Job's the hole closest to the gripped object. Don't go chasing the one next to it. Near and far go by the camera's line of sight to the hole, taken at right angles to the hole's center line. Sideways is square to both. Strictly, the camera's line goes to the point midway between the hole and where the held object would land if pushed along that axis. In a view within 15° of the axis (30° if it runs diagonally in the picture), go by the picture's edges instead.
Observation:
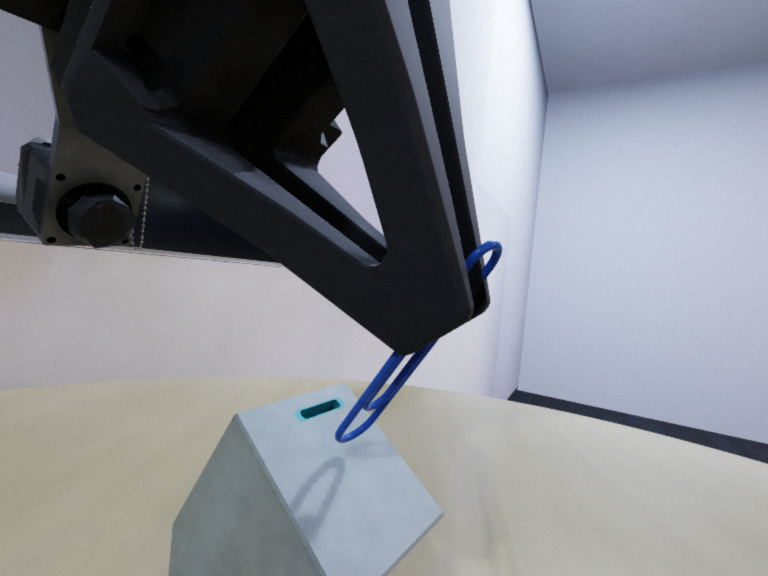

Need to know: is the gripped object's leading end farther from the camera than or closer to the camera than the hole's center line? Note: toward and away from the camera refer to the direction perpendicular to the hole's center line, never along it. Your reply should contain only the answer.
closer

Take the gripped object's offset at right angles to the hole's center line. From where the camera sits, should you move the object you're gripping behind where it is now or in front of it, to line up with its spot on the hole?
Behind

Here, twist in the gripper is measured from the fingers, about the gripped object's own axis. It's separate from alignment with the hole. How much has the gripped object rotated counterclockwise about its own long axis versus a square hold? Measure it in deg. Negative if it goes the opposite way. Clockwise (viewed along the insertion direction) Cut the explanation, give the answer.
-12

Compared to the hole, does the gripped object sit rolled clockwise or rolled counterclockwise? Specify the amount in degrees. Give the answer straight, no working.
clockwise, 3 degrees

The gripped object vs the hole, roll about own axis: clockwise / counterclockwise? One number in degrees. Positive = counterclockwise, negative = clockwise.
-3

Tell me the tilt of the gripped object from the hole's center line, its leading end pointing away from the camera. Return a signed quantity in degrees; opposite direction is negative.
-1

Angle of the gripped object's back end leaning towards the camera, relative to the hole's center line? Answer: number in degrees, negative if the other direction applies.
-1

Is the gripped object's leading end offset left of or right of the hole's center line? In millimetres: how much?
right, 8 mm

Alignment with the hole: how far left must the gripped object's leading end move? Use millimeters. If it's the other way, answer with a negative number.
8
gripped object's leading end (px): (345, 440)
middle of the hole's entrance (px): (321, 408)
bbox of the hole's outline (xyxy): [300, 399, 339, 418]
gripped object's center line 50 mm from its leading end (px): (494, 242)
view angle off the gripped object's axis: 48 degrees
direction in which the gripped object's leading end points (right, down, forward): [-0.51, 0.78, 0.36]
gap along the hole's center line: 3 mm
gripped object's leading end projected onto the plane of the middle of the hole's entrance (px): (339, 447)
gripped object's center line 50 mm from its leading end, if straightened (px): (495, 244)
